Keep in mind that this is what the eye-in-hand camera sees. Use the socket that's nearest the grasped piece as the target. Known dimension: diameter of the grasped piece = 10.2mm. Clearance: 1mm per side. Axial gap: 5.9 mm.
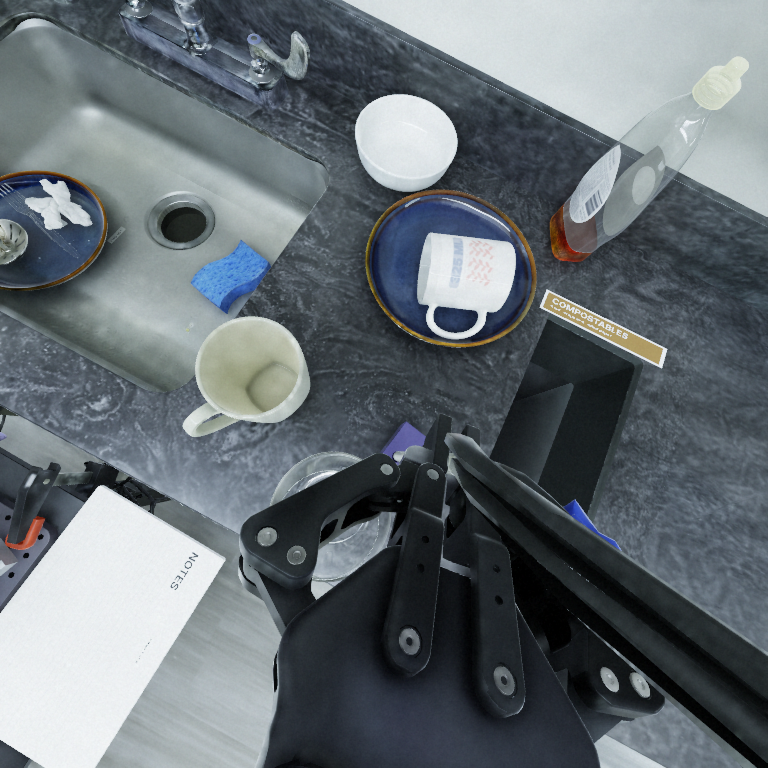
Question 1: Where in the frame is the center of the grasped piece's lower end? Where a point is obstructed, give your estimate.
(398, 456)

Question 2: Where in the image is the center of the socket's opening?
(397, 456)

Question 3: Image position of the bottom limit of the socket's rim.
(397, 462)

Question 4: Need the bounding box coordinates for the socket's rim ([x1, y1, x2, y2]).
[392, 451, 403, 462]

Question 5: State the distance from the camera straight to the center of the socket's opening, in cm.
35.7 cm

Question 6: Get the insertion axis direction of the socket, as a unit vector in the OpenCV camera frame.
[-0.10, 0.22, 0.97]

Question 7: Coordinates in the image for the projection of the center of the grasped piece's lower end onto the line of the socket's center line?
(398, 456)

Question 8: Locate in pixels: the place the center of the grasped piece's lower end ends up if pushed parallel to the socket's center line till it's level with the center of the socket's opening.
(397, 456)

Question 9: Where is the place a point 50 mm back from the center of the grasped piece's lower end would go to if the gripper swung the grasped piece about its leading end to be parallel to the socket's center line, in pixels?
(406, 456)

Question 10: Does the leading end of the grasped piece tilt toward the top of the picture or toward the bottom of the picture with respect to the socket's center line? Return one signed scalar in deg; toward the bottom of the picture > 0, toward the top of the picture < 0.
-1

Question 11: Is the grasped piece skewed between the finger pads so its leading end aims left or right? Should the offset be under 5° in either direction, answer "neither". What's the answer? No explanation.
neither
